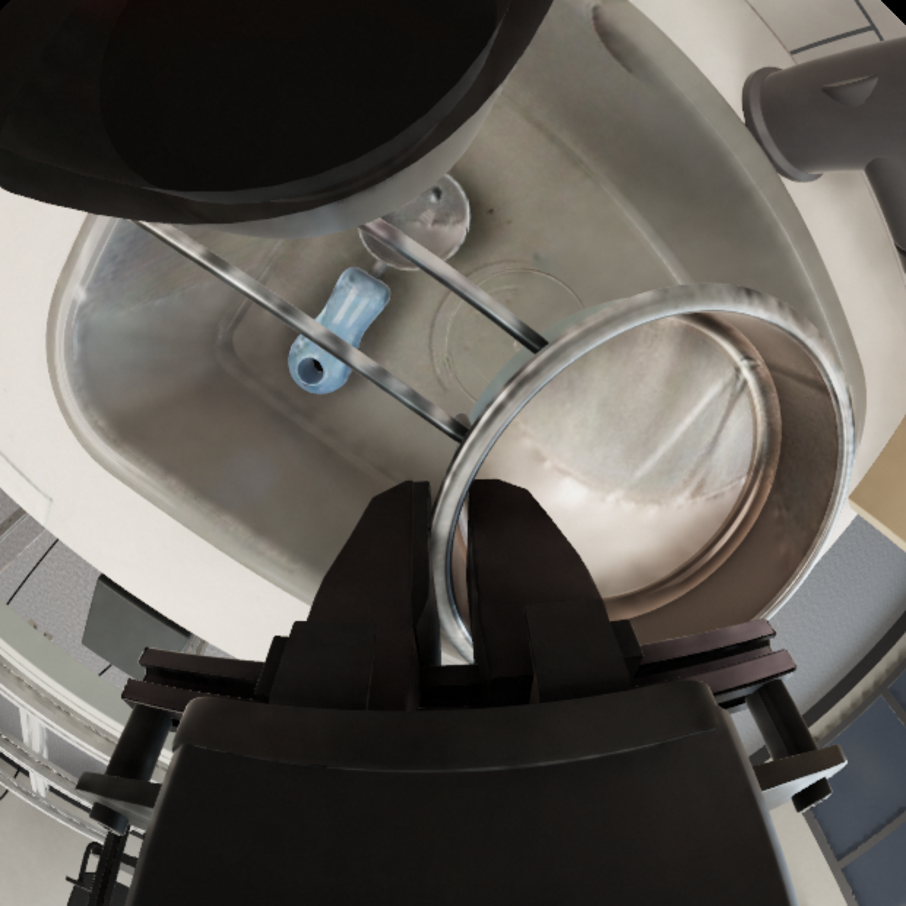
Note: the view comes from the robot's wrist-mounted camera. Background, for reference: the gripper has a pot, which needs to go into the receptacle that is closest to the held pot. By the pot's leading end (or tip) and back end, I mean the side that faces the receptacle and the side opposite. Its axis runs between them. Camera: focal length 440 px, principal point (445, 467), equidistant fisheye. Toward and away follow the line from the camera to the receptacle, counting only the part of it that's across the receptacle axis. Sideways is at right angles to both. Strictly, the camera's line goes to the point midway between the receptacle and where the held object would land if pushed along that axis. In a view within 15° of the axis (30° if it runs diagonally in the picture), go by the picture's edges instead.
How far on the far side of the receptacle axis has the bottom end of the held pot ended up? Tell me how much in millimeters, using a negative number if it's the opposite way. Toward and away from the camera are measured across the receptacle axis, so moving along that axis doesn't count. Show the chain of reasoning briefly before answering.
Leading end at (629, 480), receptacle at (565, 392)
Gap along the axis ≈ 7.8 mm
Pushed straight in, it lands at (616, 466)
Its miss has a component of 88.0 px to the far side
Scale that way ≈ 3.46 px/mm
Offset = 88.0 / 3.46 = 25.4 mm
Final answer: 25.4
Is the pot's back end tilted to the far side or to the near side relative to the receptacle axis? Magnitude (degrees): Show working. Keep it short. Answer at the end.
Leading end at (629, 480)
20 mm back along its center line: (664, 526)
If it were straight, that would be at (668, 523)
The difference has a component of 0.3 px to the near side
At about 3.18 px/mm, that's 0.3 / 3.18 = 0.1 mm
Its back end leans asin(0.1 / 20) = 0° that way
Final answer: 0°
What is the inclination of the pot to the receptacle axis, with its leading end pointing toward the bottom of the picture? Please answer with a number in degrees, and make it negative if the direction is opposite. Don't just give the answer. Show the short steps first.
Leading end at (629, 480)
20 mm back along its center line: (664, 526)
If it were straight, that would be at (668, 523)
The difference has a component of 4.9 px toward the bottom of the picture
At about 4.72 px/mm, that's 4.9 / 4.72 = 1.0 mm
Its back end leans asin(1.0 / 20) = 3° that way, so its leading end points toward the top of the picture
Final answer: -3
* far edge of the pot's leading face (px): (703, 555)
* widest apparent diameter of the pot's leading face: 333 px
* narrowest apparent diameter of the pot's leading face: 272 px
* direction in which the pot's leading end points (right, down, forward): [-0.05, -0.46, 0.89]
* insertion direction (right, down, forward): [-0.08, -0.43, 0.90]
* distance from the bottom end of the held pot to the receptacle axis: 25.8 mm
